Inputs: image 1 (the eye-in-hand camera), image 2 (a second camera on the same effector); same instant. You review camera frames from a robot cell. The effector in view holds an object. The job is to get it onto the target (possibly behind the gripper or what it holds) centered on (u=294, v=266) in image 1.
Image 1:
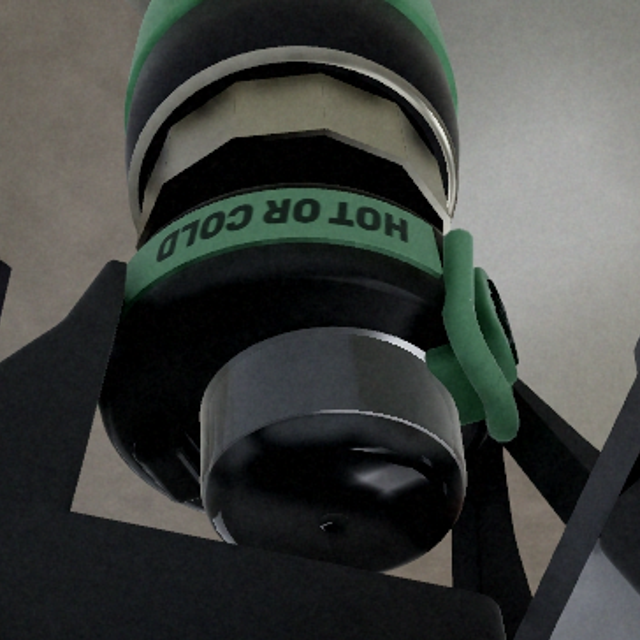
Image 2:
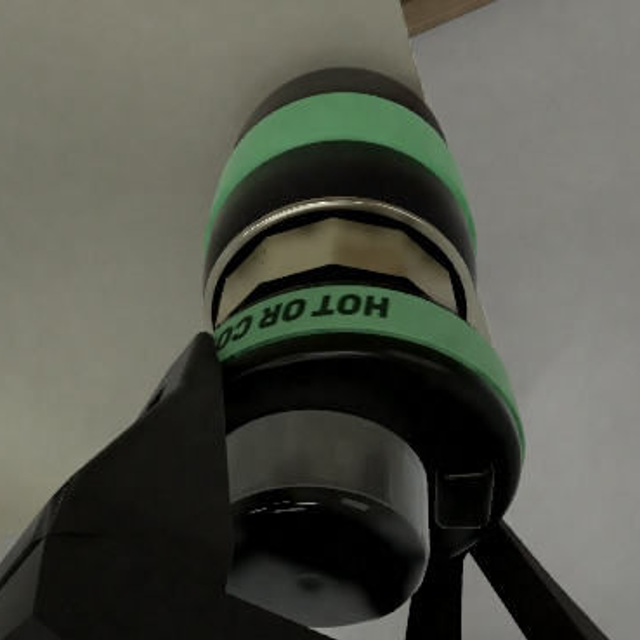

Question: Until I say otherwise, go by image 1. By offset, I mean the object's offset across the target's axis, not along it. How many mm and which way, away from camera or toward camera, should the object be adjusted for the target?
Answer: 3.8 mm toward the camera.
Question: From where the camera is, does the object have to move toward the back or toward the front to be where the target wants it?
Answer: front
